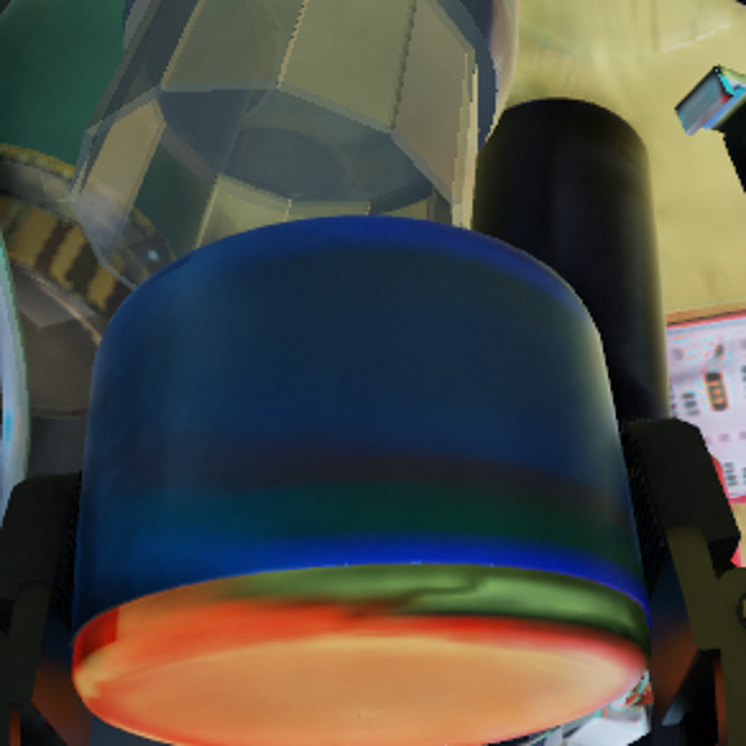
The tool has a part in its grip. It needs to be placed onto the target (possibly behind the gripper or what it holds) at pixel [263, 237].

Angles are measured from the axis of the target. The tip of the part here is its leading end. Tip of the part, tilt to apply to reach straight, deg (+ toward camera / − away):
3.4°
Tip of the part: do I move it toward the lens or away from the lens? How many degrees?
Toward the lens, 3.4°
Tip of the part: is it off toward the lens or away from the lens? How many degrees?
Away from the lens, 3.4°
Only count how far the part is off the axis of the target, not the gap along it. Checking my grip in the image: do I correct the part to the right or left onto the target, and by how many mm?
Left, 15 mm
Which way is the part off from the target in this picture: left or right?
right
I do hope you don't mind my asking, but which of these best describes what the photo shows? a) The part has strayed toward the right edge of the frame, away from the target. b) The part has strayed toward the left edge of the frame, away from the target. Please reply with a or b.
a
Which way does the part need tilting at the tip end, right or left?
Right
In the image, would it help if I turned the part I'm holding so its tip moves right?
Yes
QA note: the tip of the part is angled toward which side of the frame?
Left
